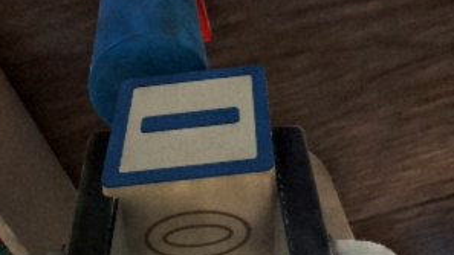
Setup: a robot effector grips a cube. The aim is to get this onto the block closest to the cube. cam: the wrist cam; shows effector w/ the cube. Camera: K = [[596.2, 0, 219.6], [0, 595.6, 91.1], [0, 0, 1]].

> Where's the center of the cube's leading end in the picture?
(200, 125)
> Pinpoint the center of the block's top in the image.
(150, 90)
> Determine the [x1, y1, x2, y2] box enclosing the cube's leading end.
[120, 63, 269, 178]
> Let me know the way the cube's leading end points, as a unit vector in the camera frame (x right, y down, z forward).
[-0.04, -0.64, 0.77]
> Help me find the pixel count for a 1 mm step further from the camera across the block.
3.5
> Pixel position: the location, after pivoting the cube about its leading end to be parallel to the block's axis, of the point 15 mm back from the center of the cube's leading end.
(206, 169)
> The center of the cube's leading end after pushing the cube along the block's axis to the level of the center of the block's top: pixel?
(195, 87)
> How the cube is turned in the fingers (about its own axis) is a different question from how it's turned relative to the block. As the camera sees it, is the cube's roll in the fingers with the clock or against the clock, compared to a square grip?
against the clock
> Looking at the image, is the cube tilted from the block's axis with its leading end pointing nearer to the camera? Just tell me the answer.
Yes
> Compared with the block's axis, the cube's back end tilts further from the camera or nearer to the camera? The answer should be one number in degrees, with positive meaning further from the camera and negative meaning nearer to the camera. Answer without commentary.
6.8
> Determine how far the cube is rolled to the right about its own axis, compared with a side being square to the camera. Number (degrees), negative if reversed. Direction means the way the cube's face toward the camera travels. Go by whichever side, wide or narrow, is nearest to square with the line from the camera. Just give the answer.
-5.5
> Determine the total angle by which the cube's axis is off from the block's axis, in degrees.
7.8
